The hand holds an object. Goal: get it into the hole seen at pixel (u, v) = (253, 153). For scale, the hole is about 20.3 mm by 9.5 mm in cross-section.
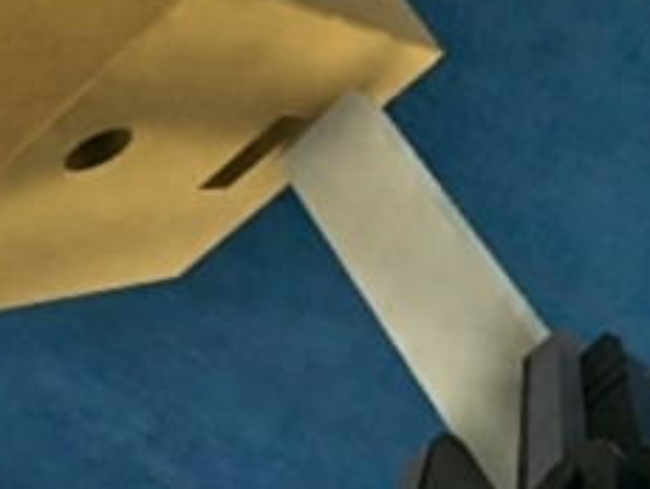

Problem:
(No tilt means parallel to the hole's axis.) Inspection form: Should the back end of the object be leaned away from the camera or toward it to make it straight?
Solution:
The back end should be leaned 9.9° away from the camera.
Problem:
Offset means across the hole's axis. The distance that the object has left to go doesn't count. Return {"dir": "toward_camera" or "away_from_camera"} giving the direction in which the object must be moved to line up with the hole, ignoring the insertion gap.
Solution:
{"dir": "toward_camera"}
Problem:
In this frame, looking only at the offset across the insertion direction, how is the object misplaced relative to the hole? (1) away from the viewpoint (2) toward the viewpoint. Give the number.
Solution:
1
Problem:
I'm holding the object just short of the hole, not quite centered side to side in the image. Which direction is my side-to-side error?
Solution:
Rightward.
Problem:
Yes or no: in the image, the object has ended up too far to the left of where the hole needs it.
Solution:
No
